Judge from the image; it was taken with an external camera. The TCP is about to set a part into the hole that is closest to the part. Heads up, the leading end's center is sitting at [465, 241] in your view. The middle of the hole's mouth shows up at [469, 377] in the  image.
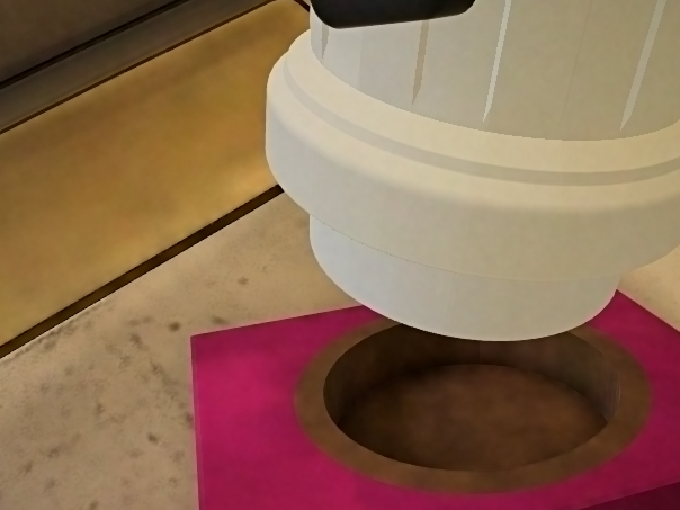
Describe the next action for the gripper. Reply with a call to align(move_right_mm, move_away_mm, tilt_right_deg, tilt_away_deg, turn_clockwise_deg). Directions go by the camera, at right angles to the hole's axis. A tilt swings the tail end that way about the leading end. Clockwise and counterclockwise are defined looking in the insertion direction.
align(0.3, 0.2, -10, 12, 0)

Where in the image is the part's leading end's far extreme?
[468, 172]

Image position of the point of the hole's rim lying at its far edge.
[467, 313]

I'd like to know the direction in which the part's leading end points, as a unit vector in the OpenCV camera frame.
[-0.12, 0.77, 0.62]

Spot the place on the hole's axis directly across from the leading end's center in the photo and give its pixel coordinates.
[466, 240]

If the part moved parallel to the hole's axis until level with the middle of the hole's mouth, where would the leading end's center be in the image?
[467, 378]

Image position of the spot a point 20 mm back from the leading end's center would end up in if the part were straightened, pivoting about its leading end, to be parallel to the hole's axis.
[462, 133]
